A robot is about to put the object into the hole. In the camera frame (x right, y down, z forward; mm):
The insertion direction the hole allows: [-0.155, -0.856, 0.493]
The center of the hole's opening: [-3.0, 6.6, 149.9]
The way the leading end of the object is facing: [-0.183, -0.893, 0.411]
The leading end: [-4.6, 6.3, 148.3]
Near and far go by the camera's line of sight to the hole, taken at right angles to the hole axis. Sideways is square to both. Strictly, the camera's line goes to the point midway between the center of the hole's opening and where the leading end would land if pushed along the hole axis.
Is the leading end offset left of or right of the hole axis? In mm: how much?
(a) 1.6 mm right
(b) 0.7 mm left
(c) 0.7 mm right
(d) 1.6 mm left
d
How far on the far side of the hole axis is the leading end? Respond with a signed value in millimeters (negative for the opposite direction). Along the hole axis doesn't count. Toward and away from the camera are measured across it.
-1.6
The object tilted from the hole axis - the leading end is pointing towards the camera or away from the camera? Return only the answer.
towards
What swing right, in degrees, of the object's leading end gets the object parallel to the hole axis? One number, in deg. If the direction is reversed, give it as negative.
1
